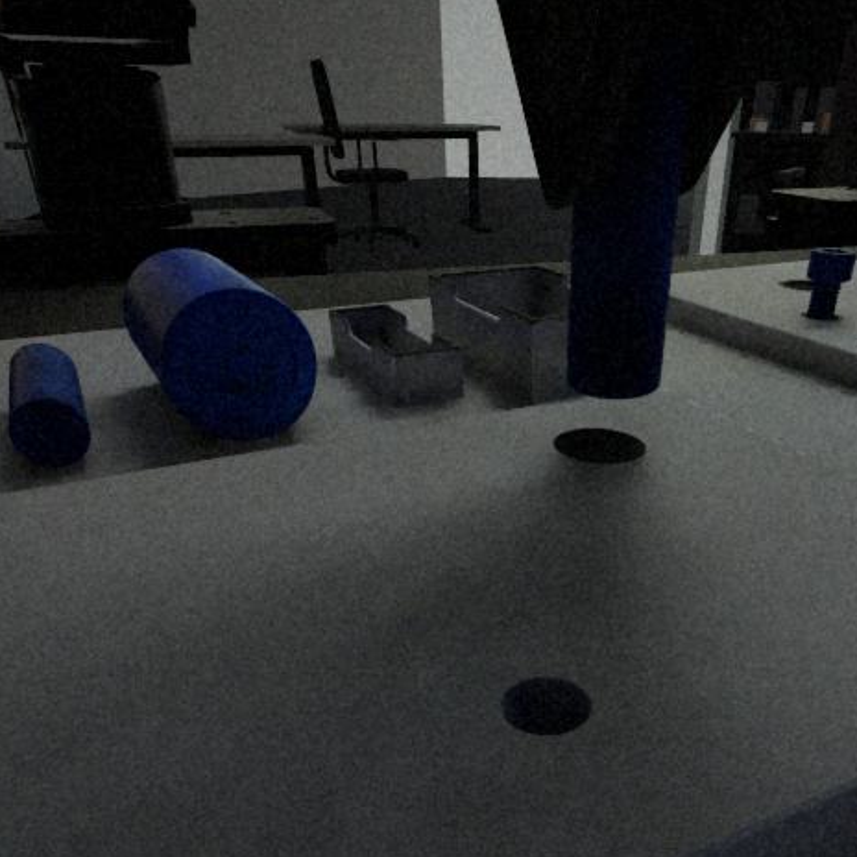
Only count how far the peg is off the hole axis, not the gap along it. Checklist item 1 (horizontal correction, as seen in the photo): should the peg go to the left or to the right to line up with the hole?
Left
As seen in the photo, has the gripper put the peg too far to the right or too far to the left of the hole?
It has put it too far to the right.
